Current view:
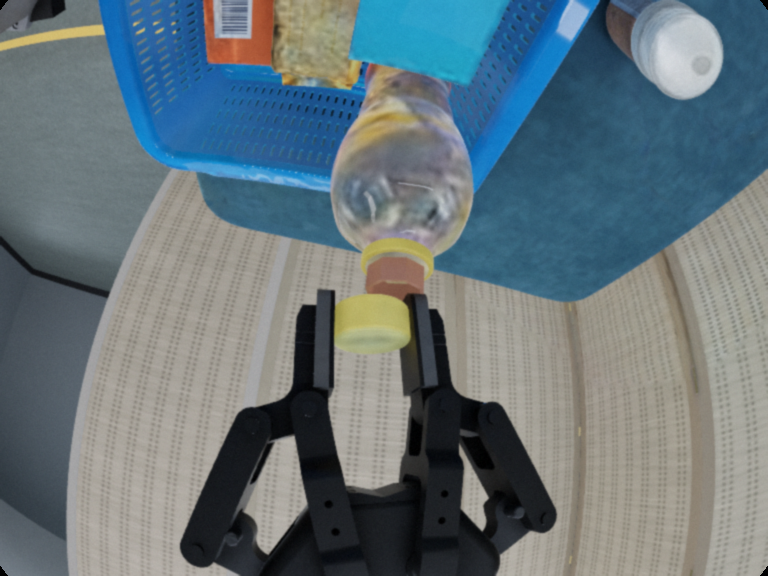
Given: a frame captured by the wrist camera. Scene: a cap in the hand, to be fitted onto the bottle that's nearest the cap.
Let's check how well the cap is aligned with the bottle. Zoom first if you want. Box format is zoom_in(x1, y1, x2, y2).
zoom_in(260, 200, 450, 390)
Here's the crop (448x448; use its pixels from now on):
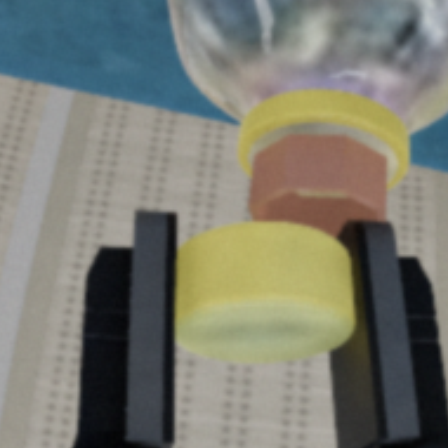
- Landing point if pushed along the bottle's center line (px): x=264, y=220
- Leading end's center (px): x=260, y=259
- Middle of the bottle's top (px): x=319, y=220
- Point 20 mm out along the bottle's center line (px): x=311, y=335
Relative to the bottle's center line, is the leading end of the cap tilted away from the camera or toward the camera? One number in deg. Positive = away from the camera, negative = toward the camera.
2
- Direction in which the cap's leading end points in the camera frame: [-0.04, -0.88, 0.48]
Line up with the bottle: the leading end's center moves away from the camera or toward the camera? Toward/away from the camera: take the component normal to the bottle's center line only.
Toward
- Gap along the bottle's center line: 7 mm
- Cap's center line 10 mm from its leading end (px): x=262, y=316
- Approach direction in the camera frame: [0.08, -0.89, 0.46]
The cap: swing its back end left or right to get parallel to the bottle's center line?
Left
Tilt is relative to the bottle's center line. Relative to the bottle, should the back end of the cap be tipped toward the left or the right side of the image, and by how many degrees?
Toward the left side, 7 degrees
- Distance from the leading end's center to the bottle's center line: 9 mm
